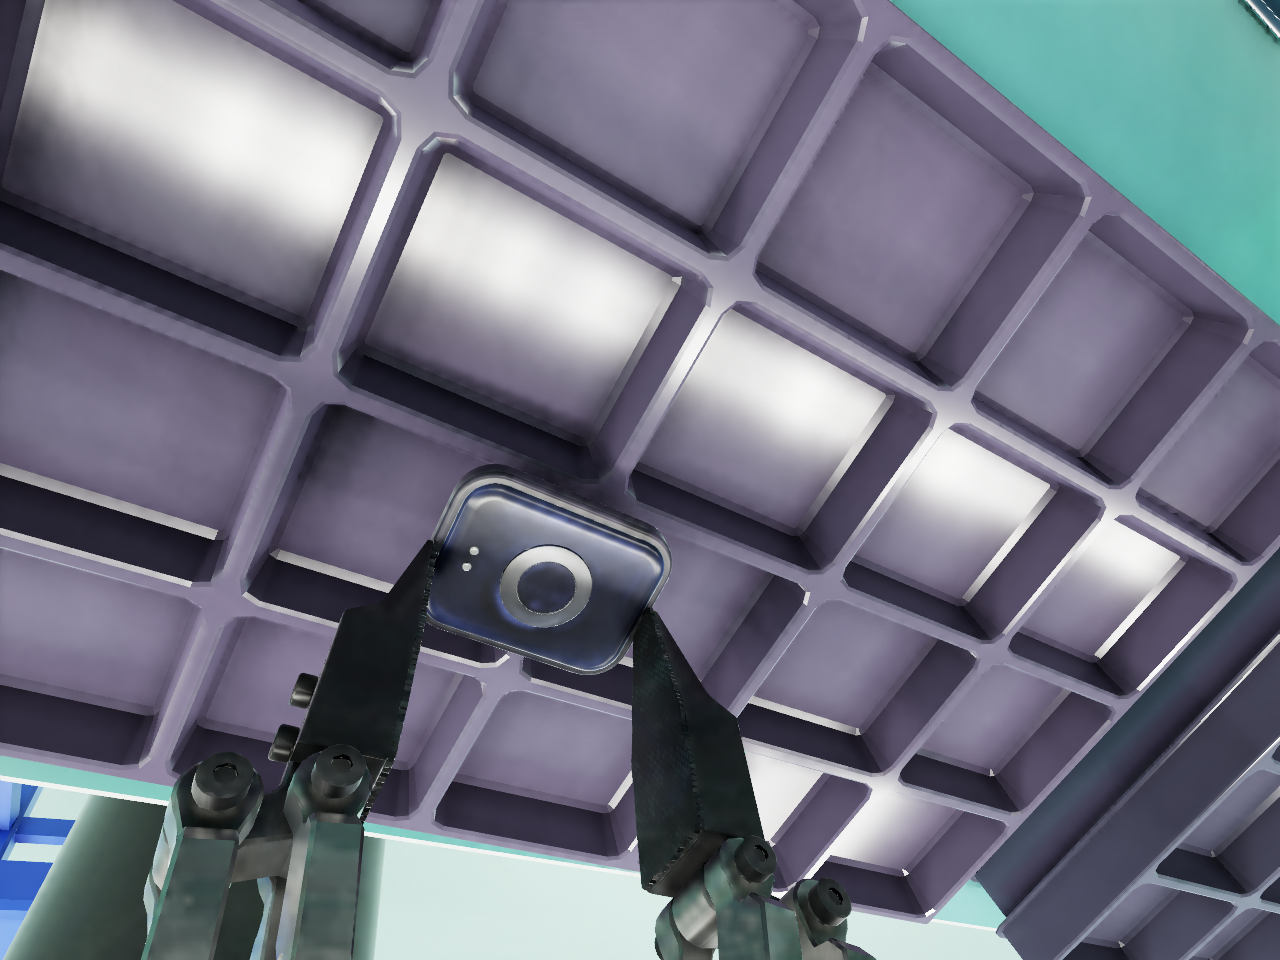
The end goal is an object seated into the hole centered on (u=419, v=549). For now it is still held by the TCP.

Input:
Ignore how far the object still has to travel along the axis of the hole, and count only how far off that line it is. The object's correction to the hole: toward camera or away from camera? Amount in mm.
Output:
Away from camera, 4 mm.
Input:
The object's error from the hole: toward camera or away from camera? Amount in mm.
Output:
Toward camera, 4 mm.
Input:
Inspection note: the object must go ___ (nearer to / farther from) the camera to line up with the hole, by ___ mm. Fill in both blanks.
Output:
Farther from, 4 mm
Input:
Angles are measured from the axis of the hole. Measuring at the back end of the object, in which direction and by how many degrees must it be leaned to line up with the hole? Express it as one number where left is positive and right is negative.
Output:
-2°
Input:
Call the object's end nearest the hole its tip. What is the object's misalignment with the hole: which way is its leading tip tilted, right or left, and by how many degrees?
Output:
Right, 2 degrees
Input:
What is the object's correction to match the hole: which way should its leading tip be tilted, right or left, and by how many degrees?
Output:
Left, 2 degrees
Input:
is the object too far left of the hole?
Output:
no
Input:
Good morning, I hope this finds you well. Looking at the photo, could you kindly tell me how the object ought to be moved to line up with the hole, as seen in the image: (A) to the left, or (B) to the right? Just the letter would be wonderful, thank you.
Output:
A
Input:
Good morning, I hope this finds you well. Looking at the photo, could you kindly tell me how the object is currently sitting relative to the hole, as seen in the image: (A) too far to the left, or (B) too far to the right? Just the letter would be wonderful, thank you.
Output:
B
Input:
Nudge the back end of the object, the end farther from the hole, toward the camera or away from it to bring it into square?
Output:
Away from it
